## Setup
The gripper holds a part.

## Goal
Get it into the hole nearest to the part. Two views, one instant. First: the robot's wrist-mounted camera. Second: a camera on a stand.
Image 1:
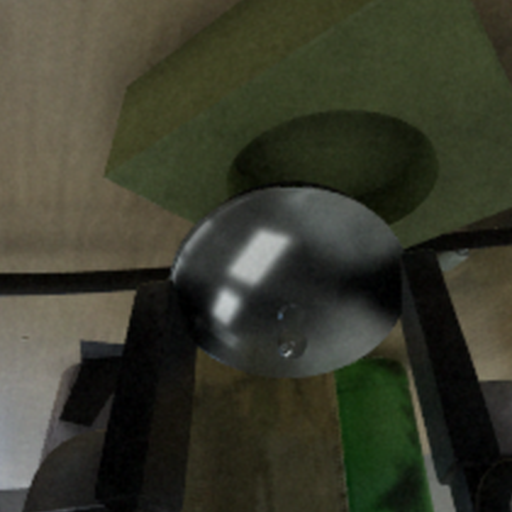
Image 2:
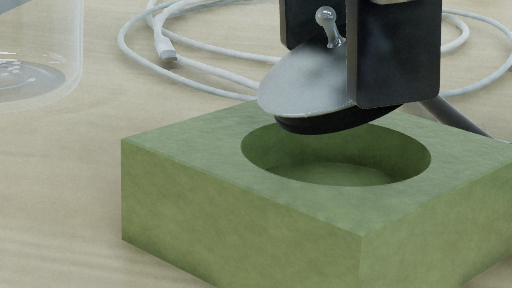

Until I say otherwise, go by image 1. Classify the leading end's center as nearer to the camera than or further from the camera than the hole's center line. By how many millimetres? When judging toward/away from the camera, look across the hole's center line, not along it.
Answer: 1 mm nearer
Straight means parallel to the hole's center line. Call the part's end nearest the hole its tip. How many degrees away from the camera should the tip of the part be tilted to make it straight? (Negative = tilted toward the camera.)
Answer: -26°
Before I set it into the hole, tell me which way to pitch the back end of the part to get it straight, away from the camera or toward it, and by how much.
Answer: Away from the camera by 26°
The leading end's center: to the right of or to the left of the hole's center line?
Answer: left
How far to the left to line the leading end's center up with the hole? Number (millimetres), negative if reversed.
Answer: -12
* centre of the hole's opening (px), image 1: [333, 187]
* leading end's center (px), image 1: [291, 270]
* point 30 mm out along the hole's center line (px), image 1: [349, 296]
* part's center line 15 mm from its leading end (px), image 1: [291, 317]
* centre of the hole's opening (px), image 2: [335, 149]
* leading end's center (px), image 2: [354, 87]
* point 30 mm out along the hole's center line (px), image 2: [342, 48]
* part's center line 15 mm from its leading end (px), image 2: [334, 39]
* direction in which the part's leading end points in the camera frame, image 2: [0.38, 0.82, 0.43]
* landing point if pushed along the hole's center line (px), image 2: [348, 165]
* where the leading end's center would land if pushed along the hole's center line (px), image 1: [286, 190]
